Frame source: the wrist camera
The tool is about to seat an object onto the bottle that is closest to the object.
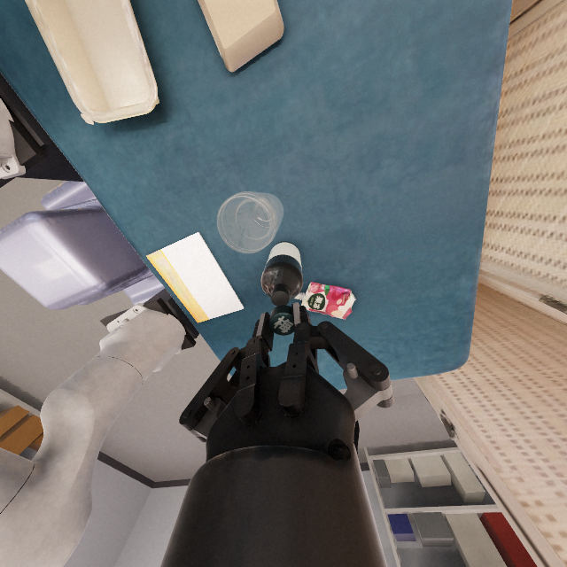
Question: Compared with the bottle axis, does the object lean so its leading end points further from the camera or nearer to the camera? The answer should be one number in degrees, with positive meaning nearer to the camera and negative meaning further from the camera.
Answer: -2
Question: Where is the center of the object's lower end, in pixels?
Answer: (283, 316)
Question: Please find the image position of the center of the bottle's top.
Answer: (280, 299)
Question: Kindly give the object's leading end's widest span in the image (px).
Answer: 27 px
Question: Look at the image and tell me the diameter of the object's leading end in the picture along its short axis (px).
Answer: 22 px
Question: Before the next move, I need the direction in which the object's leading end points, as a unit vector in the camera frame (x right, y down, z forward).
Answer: [0.02, -0.42, 0.91]
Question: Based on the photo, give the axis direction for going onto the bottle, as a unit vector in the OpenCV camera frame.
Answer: [0.05, -0.45, 0.89]
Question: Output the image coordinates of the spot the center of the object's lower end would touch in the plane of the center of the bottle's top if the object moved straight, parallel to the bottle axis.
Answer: (285, 299)
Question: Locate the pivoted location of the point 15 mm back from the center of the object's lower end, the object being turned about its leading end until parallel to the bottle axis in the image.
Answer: (283, 325)
